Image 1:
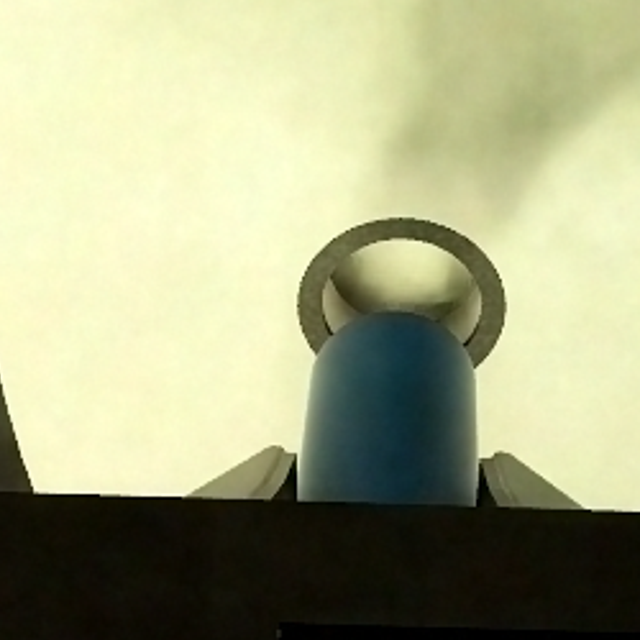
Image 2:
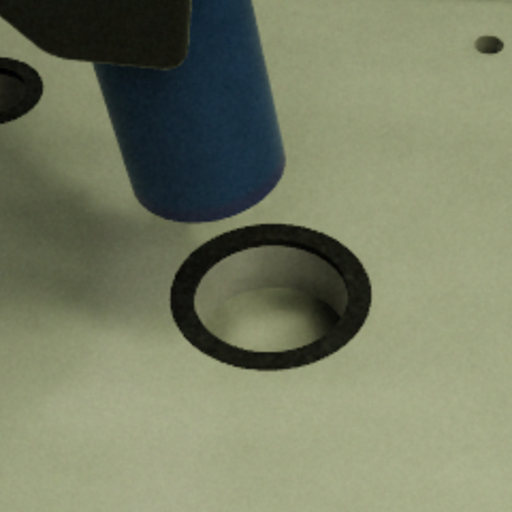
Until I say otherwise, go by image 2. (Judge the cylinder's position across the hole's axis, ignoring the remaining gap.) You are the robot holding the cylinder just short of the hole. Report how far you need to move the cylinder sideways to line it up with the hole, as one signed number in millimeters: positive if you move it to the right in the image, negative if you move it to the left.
+5.5 mm
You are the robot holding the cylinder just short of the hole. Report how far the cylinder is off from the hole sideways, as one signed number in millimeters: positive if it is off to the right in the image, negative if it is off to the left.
-5.5 mm
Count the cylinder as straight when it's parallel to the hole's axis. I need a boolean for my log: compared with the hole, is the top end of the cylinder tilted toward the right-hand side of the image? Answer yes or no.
no
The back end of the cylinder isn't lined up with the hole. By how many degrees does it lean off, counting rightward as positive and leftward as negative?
-8°
